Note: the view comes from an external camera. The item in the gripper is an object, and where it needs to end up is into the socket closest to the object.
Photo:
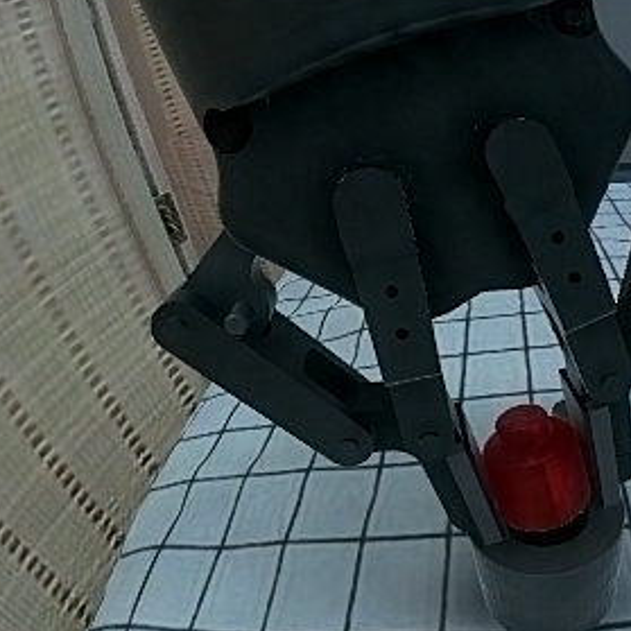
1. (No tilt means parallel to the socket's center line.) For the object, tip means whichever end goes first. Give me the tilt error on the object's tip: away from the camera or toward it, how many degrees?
Toward the camera, 8°
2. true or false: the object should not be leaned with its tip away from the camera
false
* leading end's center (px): (545, 500)
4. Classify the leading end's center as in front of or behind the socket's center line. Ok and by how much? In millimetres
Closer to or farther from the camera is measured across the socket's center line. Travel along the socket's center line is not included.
2.7 mm in front
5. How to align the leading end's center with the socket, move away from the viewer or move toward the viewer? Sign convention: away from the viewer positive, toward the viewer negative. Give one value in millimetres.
2.7
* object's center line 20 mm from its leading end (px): (529, 446)
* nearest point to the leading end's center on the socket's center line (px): (543, 493)
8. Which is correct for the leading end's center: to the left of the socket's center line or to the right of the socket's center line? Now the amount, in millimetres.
0.3 mm right
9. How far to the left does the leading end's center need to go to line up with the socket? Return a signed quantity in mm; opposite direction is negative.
0.3
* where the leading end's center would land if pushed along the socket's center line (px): (546, 516)
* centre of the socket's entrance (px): (545, 510)
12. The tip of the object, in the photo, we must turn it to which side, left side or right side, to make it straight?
left
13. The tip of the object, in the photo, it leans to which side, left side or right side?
right
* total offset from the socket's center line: 2.7 mm
